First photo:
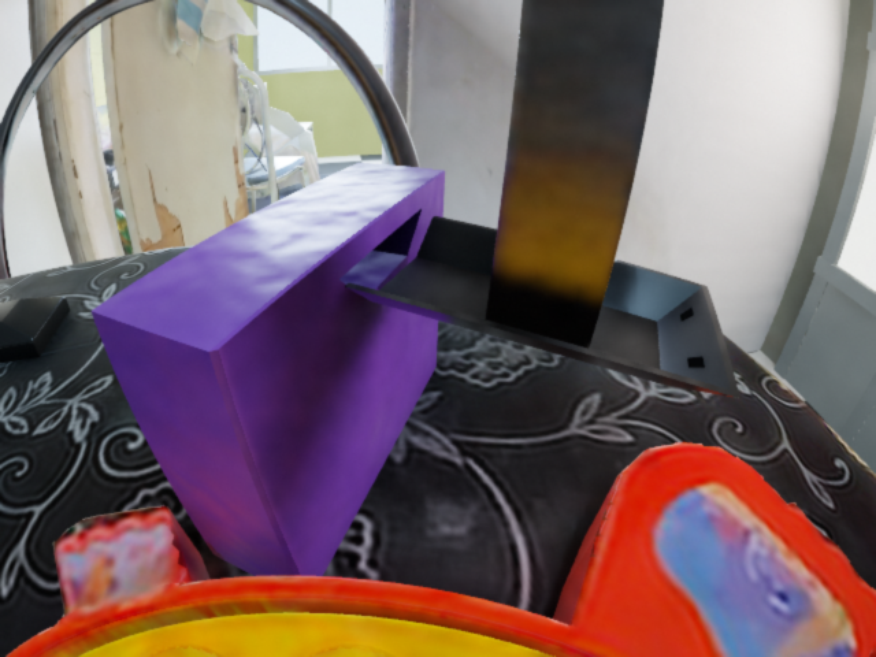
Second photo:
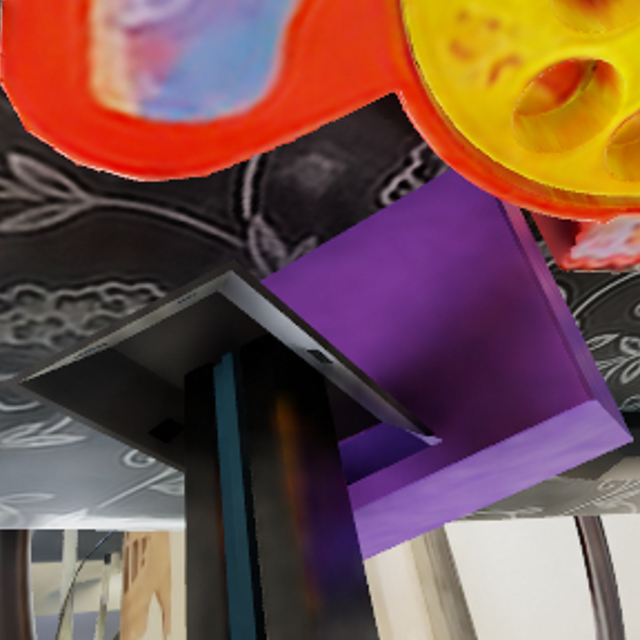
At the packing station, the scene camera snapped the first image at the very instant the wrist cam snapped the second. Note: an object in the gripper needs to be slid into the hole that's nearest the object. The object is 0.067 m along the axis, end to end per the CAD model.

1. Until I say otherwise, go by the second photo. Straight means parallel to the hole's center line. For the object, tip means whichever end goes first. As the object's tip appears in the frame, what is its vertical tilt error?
Tip tilted down

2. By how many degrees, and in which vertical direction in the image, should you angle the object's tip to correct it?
4.5° up

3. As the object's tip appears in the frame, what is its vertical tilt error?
Tip tilted down

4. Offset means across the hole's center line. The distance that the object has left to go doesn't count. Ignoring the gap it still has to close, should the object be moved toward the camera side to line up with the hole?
Yes

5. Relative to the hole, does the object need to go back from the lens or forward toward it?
Forward toward the lens, 1 mm.
